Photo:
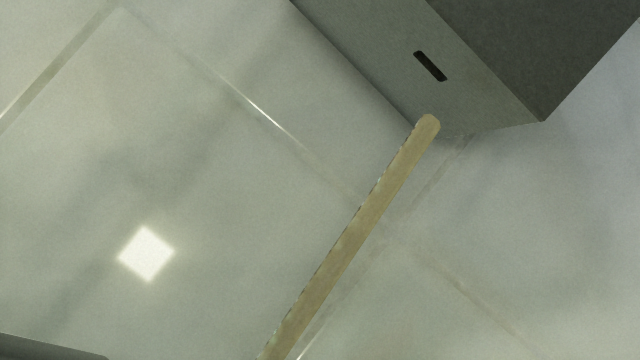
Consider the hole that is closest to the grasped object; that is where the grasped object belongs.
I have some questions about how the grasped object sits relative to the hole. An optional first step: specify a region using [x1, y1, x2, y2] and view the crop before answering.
[270, 20, 530, 280]
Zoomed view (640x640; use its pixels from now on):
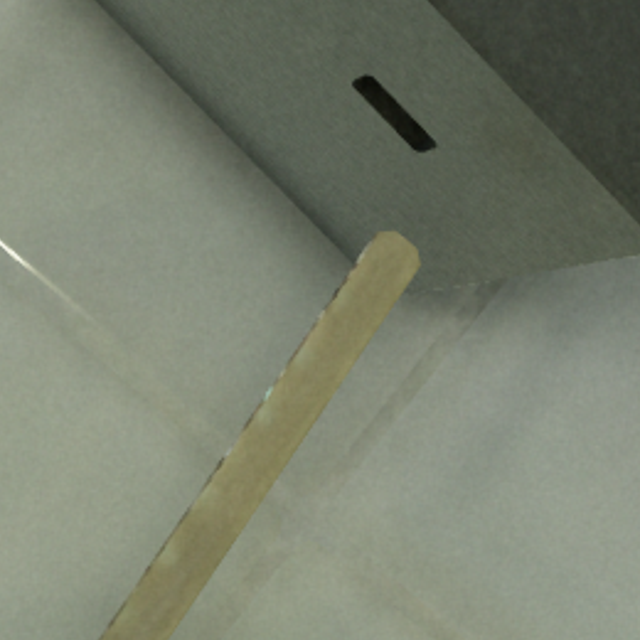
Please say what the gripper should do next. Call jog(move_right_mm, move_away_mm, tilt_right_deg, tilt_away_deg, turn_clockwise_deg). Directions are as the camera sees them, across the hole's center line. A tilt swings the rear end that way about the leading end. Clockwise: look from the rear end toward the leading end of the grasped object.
jog(-9.4, 1.0, -8, 1, -5)
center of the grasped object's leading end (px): [404, 240]
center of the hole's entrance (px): [393, 114]
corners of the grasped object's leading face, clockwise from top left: [380, 223], [386, 222], [427, 257], [421, 257]
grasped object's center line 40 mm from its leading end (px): [175, 573]
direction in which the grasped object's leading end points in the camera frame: [0.57, -0.81, 0.14]
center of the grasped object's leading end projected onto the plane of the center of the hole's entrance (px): [464, 175]
